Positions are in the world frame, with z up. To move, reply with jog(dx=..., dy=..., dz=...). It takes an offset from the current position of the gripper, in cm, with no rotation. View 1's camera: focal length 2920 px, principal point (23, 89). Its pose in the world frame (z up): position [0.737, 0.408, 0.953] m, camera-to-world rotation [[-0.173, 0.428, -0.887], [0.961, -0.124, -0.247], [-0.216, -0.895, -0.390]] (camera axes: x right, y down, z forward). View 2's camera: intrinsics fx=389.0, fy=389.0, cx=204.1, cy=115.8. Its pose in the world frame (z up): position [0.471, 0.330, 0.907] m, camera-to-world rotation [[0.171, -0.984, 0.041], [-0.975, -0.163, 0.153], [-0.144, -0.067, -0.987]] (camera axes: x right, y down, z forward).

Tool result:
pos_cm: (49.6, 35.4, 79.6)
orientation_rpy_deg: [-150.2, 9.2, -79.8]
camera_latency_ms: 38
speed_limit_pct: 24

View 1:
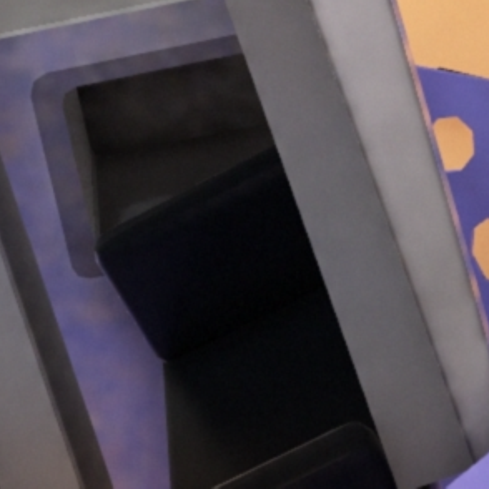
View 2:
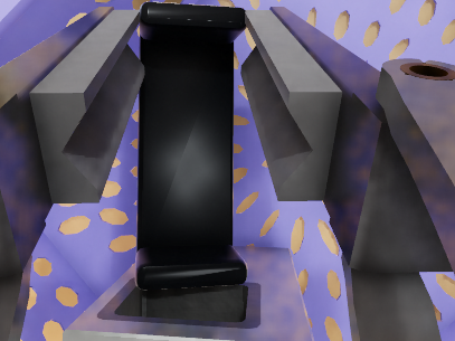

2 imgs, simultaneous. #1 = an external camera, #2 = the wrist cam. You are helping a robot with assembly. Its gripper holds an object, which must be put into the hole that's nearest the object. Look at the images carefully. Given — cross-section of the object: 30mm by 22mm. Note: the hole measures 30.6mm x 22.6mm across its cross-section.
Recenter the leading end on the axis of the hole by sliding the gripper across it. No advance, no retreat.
jog(dx=0.0, dy=-0.2, dz=1.3)
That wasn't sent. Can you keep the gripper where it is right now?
jog(dx=0.0, dy=0.0, dz=0.0)
